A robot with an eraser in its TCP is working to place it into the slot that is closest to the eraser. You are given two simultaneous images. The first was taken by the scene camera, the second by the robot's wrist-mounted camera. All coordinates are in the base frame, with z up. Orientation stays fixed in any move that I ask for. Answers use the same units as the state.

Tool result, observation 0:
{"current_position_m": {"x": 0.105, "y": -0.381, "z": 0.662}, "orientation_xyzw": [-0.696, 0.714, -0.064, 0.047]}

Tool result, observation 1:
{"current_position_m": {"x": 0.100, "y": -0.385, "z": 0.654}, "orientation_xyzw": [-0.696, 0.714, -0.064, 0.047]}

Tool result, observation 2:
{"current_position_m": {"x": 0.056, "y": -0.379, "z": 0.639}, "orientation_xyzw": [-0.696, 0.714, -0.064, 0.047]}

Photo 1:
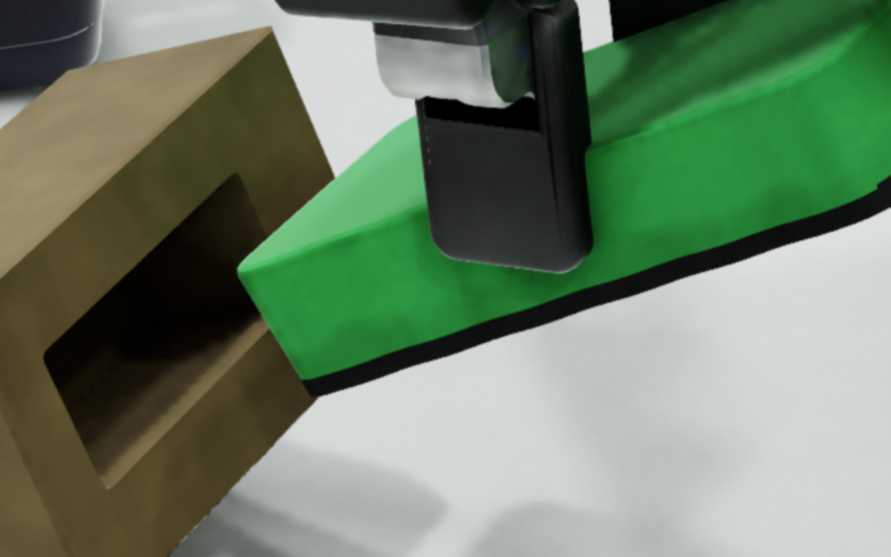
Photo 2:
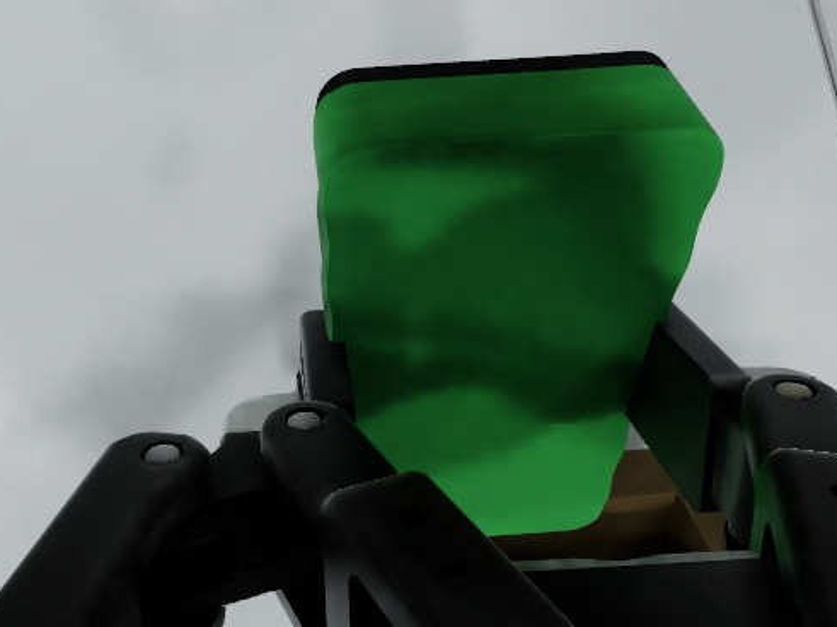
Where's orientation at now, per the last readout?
[-0.696, 0.714, -0.064, 0.047]
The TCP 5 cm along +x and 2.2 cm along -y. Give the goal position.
{"x": 0.106, "y": -0.401, "z": 0.639}
